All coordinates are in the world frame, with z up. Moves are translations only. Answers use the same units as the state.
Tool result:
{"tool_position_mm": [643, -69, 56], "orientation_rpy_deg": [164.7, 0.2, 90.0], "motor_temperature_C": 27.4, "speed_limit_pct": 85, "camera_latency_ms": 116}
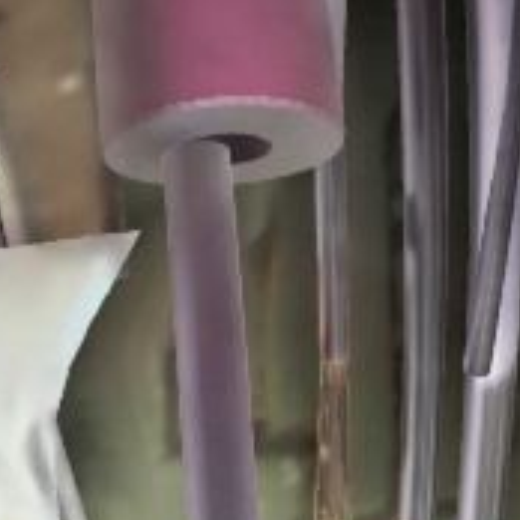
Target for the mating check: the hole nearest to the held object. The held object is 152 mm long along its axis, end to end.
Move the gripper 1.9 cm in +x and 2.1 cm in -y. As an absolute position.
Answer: [662, -90, 56]
